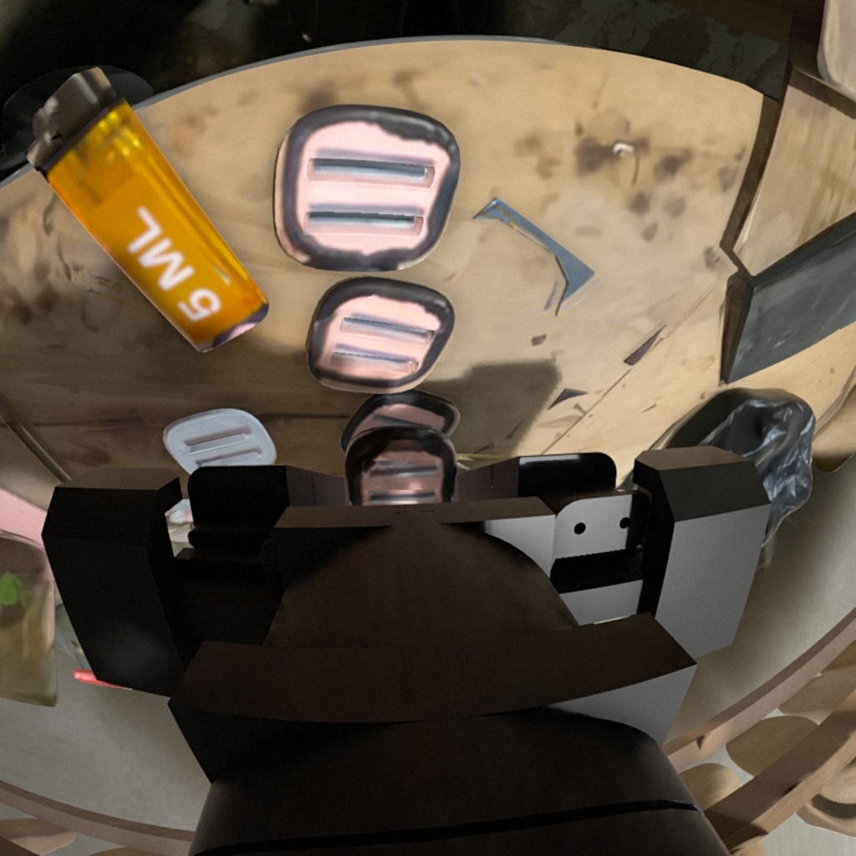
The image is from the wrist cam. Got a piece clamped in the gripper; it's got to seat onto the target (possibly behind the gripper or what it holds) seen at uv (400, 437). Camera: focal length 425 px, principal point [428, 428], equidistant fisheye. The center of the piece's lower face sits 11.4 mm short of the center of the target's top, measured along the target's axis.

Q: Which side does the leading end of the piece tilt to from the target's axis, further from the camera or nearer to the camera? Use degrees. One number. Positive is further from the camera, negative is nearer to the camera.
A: 27
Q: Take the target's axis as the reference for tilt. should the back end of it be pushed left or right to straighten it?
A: right
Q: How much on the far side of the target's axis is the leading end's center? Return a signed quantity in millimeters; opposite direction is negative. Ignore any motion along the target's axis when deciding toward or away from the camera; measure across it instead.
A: 8.4
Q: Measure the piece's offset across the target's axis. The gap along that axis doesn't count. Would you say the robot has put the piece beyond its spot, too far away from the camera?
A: Yes
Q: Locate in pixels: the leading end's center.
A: [401, 472]
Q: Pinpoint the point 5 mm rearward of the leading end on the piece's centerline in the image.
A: [401, 479]
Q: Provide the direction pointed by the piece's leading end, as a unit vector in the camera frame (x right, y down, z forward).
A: [-0.06, -0.47, 0.88]
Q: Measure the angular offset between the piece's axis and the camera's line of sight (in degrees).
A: 34°
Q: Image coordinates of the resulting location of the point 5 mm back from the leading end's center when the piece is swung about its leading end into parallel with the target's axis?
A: [403, 482]
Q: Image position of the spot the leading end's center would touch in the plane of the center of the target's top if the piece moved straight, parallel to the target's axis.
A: [395, 449]
